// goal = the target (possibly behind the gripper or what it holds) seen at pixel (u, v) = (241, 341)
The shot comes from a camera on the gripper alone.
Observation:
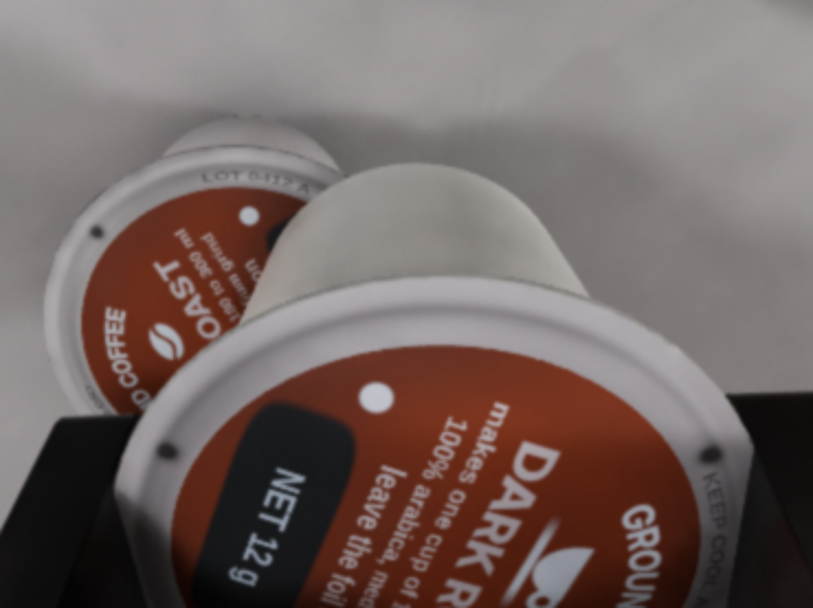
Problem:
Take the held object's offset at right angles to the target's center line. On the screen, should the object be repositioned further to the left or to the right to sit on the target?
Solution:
It should be repositioned further to the left.
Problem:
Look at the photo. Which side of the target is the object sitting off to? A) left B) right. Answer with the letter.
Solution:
B
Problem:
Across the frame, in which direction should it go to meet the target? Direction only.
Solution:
left
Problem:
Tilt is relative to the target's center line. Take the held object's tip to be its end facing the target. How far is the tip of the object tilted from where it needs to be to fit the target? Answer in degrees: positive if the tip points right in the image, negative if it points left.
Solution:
+7°
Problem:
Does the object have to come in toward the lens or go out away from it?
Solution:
out
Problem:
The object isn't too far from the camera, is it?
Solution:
No, it isn't.
